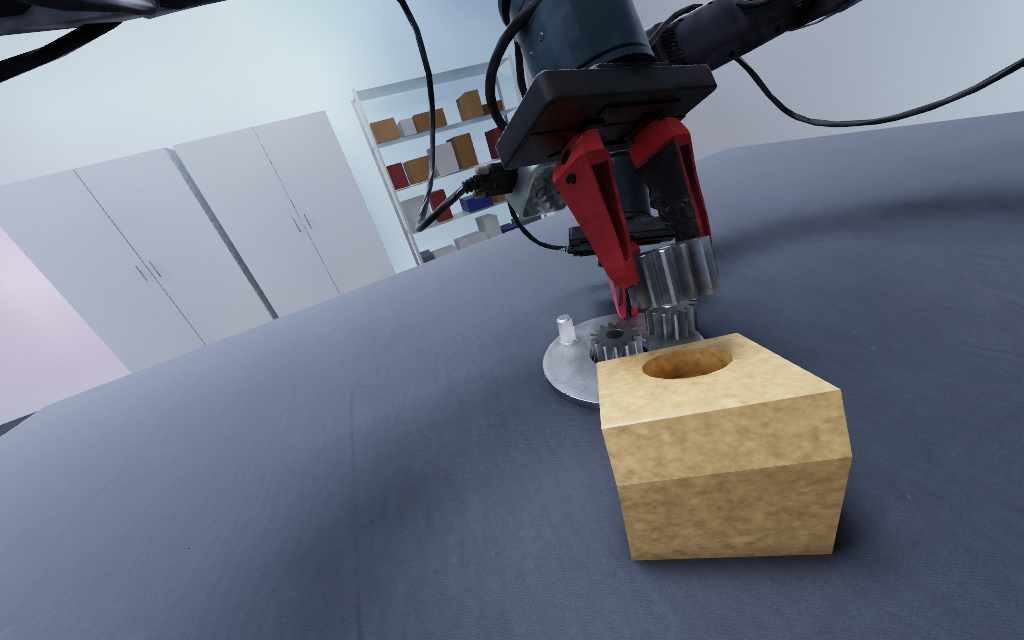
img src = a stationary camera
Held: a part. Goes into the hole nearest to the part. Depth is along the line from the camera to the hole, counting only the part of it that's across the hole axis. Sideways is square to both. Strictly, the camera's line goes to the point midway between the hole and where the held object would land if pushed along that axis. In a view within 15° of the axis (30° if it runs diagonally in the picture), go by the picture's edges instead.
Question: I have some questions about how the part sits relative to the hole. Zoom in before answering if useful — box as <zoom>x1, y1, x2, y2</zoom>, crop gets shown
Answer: <zoom>580, 200, 810, 430</zoom>
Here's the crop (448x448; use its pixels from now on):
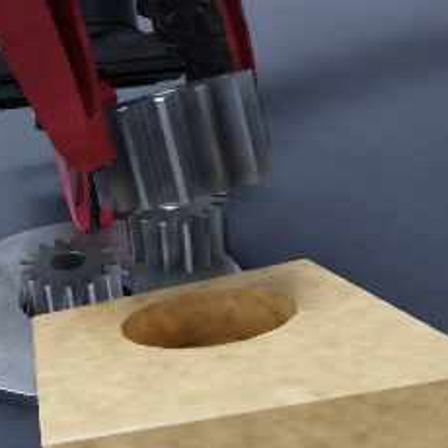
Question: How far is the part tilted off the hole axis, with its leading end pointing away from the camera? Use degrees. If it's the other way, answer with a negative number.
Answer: 0
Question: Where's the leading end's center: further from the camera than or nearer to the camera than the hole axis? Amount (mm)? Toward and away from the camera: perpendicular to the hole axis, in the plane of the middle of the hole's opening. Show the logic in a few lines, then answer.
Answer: Leading end at (184, 188), hole at (204, 316)
Gap along the axis ≈ 35.8 mm
Pushed straight in, it lands at (213, 316)
Its miss has a component of 1.6 px nearer to the camera
Scale that way ≈ 1.28 px/mm
Offset = 1.6 / 1.28 = 1.2 mm
Answer: 1.2 mm nearer
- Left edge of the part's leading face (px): (100, 207)
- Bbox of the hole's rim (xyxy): [120, 288, 297, 348]
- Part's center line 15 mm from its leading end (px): (170, 132)
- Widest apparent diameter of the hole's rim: 178 px
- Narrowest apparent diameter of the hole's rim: 56 px
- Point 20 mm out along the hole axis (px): (187, 246)
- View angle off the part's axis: 80°
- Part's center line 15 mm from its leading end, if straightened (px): (171, 132)
